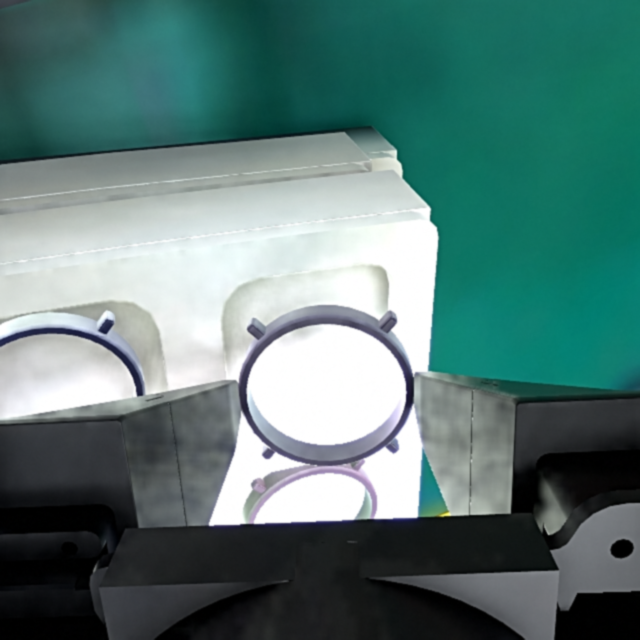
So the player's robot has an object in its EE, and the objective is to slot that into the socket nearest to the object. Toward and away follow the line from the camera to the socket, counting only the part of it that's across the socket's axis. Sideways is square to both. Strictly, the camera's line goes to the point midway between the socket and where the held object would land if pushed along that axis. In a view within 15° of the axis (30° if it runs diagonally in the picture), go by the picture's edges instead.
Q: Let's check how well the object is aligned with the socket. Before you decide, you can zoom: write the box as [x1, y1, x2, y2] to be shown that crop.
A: [180, 190, 470, 480]
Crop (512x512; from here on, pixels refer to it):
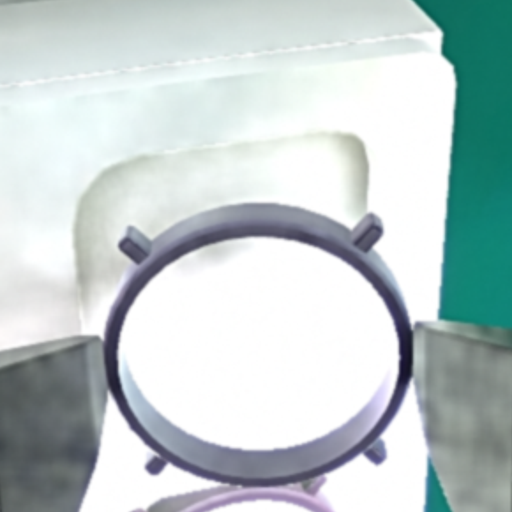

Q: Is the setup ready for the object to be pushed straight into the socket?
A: Not yet. Tilt the object's rear end 13 deg to the right and 12 deg further from the camera, pivoting on its leading end. Then guide it straight in.
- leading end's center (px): [258, 337]
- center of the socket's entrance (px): [233, 286]
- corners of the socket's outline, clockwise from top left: [63, 163], [389, 118], [373, 384], [90, 439]
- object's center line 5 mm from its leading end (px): [258, 354]
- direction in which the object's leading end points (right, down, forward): [0.01, -0.43, 0.90]

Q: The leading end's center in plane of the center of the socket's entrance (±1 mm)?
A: no
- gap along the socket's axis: 13.4 mm
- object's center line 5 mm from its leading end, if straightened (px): [267, 356]
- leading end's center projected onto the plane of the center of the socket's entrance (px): [234, 290]
